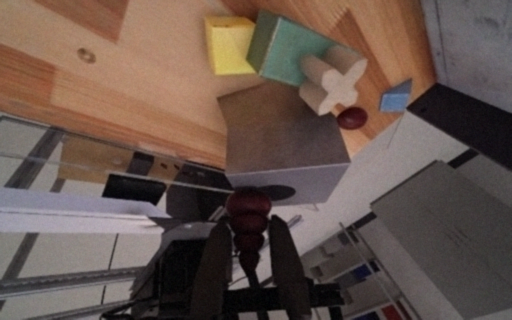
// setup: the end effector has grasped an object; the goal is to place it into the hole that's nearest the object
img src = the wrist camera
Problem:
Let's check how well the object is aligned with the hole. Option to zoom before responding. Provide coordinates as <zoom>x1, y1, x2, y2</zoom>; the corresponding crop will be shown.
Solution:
<zoom>170, 160, 320, 310</zoom>
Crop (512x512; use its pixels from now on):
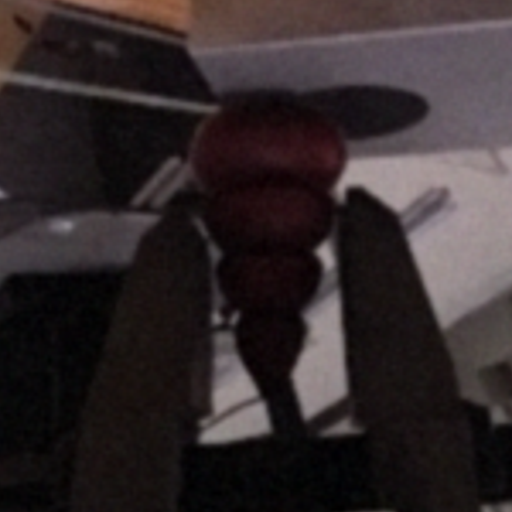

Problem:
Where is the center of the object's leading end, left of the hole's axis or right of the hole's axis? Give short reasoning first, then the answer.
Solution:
Leading end at (268, 126), hole at (349, 115)
Gap along the axis ≈ 2.8 mm
Pushed straight in, it lands at (268, 115)
Its miss has a component of 80.7 px left
Scale that way ≈ 4.35 px/mm
Offset = 80.7 / 4.35 = 18.6 mm
So: left

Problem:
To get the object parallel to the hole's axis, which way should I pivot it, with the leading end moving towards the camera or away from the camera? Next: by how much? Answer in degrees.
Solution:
towards, 8 degrees

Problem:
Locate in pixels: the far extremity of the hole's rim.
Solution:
(346, 140)

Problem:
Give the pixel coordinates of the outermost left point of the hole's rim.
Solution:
(269, 119)

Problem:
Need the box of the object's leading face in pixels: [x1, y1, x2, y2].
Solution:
[201, 93, 335, 155]

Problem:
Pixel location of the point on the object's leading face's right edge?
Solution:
(335, 123)

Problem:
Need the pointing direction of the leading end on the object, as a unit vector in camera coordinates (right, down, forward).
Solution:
[-0.03, -0.78, 0.62]

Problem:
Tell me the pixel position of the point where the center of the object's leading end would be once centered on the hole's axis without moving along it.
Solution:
(350, 127)
